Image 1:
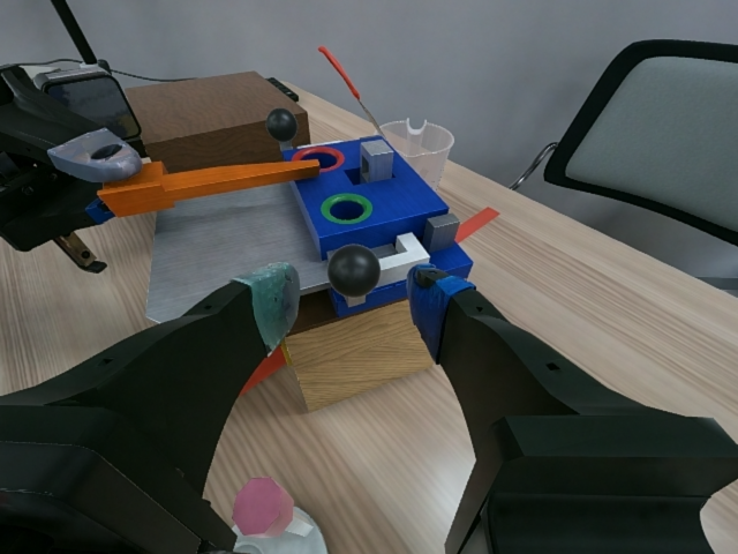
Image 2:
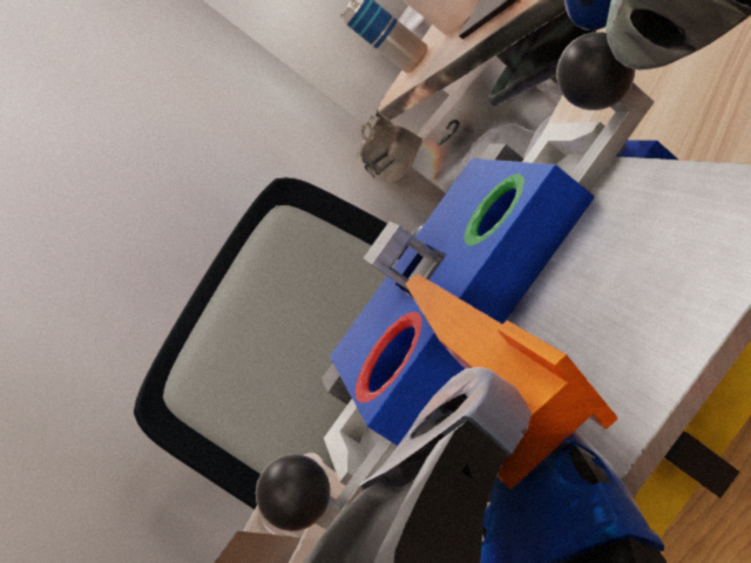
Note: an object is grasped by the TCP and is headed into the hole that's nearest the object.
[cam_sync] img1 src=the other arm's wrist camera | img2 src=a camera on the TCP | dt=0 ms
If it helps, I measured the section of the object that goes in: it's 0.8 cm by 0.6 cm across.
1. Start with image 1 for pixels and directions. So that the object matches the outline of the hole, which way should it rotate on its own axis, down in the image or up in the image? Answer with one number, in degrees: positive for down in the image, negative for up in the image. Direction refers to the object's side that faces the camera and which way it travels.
-13
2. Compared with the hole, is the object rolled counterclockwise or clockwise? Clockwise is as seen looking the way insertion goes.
clockwise
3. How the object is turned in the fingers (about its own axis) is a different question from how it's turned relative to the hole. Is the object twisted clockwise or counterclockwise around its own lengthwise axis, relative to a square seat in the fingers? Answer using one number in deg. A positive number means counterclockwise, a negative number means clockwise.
-14
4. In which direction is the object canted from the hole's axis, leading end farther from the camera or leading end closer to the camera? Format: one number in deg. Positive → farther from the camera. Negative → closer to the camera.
1
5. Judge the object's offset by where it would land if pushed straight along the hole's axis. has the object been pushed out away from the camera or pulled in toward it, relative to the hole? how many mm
pushed out away from the camera, 3.0 mm
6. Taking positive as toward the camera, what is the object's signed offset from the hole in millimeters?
-3.0 mm
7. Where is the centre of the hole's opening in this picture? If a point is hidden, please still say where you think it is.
[365, 168]
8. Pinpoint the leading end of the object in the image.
[319, 167]
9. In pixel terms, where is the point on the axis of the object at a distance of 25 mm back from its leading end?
[274, 175]
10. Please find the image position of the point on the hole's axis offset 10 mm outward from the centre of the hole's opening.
[349, 171]
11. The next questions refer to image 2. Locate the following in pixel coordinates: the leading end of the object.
[418, 288]
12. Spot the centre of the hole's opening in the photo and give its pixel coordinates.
[413, 265]
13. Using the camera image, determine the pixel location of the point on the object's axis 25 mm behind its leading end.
[443, 304]
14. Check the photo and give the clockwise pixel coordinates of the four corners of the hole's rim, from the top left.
[408, 243], [434, 262], [417, 286], [391, 267]
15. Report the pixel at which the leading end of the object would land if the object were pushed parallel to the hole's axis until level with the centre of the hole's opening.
[398, 272]
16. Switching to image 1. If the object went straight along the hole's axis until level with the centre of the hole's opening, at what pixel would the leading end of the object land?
[362, 160]
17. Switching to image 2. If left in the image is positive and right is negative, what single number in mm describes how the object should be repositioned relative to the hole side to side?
-5.1 mm
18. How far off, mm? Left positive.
5.1 mm
